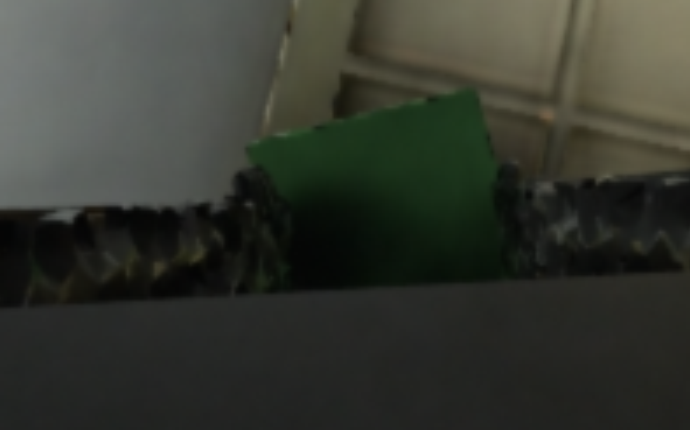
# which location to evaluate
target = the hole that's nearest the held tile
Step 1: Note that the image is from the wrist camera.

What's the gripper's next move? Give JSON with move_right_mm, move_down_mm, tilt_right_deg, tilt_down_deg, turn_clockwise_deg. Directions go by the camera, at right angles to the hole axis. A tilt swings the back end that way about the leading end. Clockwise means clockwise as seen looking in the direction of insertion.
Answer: {"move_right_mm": 3.5, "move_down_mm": -1.3, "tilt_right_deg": 0, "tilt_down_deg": -1, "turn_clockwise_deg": 27}
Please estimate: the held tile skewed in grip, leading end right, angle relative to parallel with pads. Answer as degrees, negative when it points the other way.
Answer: 0
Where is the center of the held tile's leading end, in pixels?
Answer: (390,228)
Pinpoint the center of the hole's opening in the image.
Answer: (420,202)
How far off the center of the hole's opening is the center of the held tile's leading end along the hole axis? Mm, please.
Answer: Unclear from nearly end-on: about 10 to 23 mm. A look from the side would settle it.
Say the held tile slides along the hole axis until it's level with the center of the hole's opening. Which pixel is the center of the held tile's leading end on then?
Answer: (392,212)
